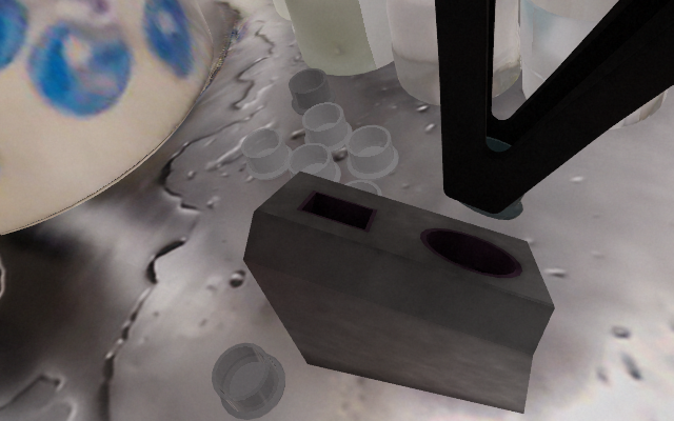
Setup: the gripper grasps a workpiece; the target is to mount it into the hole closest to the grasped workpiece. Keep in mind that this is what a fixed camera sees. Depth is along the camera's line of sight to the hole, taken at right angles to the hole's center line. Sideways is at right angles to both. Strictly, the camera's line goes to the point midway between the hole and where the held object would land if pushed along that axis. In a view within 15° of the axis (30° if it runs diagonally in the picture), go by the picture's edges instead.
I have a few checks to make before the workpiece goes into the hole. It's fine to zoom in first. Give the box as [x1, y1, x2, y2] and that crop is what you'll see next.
[410, 170, 560, 320]
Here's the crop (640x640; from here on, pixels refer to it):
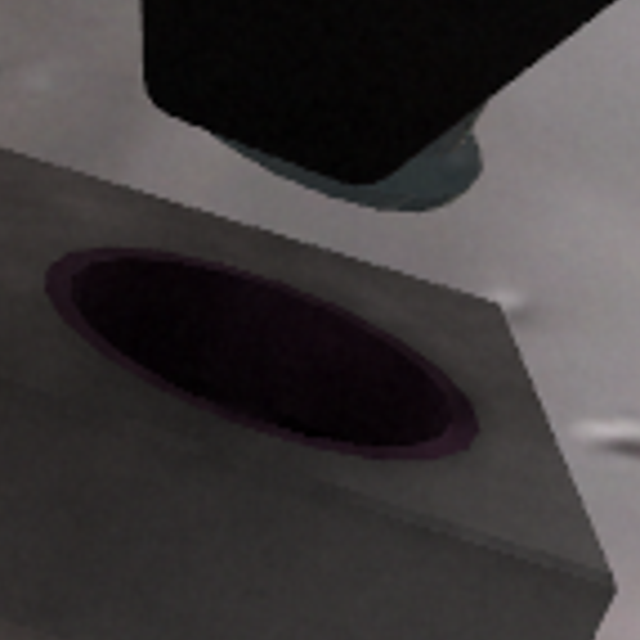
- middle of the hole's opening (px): (258, 346)
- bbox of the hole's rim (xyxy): [70, 259, 453, 445]
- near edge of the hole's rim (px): (235, 412)
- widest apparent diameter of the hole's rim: 407 px
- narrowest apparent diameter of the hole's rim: 131 px
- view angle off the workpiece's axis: 67°
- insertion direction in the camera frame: [-0.25, 0.91, 0.33]
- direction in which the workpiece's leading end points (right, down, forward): [-0.32, 0.80, 0.51]
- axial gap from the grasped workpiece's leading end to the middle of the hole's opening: 12.8 mm
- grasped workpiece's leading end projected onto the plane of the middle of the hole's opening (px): (235, 287)
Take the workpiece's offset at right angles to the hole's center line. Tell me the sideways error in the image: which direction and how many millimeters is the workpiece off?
Left, 2.6 mm
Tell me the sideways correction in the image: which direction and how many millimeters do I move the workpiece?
Right, 2.6 mm
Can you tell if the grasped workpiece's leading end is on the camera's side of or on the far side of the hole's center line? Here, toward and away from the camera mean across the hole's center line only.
far side
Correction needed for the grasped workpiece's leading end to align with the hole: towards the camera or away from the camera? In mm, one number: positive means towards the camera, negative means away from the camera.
9.2
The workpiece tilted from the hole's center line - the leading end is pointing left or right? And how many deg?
8° left
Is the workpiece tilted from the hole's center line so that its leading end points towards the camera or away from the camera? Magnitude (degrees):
10° away
